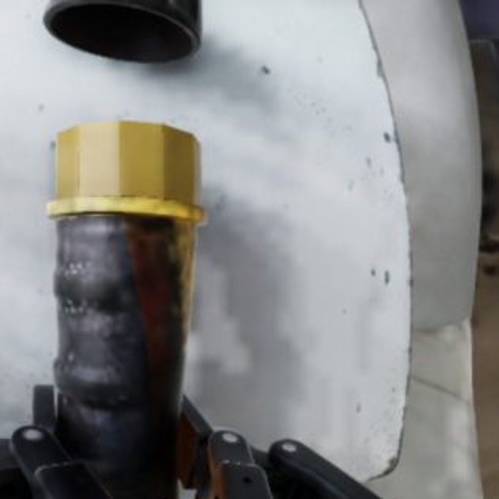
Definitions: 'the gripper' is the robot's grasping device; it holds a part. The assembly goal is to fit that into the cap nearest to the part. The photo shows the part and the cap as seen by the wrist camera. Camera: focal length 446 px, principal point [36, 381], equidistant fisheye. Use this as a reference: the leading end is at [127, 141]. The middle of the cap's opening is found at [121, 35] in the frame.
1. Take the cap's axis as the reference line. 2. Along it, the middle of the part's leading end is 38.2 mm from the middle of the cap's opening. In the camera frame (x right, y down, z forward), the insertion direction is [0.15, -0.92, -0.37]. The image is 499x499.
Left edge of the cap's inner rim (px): [49, 26]
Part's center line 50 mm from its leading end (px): [125, 295]
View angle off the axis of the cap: 66°
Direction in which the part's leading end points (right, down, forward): [0.01, -0.96, -0.28]
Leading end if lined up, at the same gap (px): [105, 138]
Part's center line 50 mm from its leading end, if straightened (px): [101, 291]
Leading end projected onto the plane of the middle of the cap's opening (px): [143, 36]
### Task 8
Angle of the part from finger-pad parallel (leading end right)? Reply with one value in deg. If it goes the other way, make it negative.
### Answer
-2
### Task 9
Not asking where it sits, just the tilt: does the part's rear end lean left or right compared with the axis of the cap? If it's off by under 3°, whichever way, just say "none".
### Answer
Right
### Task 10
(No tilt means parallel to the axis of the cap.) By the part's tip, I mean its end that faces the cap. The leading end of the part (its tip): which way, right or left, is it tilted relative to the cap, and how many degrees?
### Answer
Left, 9°
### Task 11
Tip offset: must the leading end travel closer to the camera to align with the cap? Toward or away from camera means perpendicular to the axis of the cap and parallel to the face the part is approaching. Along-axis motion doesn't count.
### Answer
No
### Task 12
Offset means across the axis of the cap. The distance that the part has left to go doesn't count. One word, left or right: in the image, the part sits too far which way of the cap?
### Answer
right
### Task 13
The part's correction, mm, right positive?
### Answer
-7 mm
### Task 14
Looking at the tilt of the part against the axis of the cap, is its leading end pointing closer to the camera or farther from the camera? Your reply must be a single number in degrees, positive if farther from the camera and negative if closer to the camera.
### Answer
5
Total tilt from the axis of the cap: 10°
